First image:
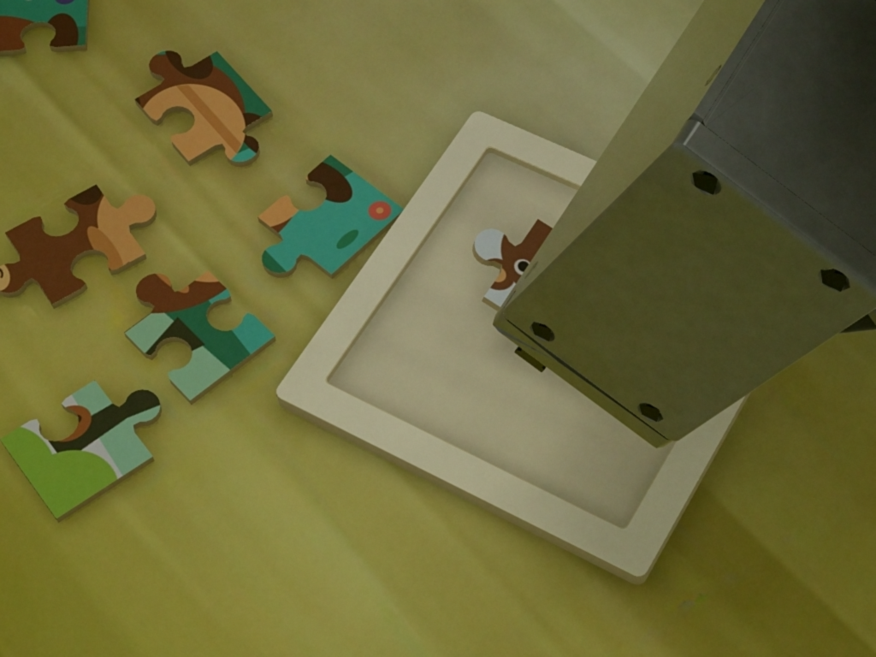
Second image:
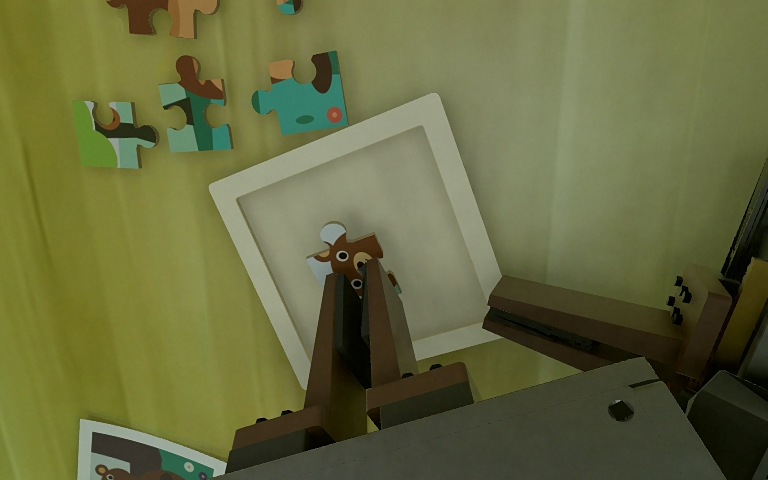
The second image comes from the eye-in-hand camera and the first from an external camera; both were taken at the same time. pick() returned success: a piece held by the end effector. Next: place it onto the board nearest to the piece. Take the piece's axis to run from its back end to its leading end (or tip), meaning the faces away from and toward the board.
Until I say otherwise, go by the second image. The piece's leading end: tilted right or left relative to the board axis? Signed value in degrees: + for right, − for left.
-8.9
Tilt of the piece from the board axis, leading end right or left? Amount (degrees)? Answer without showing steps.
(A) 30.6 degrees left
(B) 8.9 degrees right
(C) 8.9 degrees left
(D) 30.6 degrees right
C
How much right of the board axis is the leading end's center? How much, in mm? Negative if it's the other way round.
0.4
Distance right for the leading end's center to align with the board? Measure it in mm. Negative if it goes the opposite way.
-0.4
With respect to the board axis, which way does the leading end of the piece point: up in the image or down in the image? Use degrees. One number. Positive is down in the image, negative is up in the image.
-11.8
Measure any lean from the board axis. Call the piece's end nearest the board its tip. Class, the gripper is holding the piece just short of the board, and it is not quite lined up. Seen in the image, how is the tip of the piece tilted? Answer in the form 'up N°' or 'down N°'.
up 11.8°
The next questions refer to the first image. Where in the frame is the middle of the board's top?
(551,329)
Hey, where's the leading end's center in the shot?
(556,291)
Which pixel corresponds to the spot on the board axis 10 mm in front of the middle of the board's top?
(552,309)
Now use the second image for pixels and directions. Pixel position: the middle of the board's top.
(363,256)
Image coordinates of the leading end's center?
(355,273)
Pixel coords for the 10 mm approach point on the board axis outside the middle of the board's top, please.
(358,263)
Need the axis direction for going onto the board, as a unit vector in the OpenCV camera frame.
[0.16, -0.27, 0.95]
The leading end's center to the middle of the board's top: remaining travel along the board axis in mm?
19.4 mm
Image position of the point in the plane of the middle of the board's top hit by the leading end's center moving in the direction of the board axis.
(364,258)
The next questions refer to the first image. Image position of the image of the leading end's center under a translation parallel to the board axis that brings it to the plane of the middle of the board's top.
(555,331)
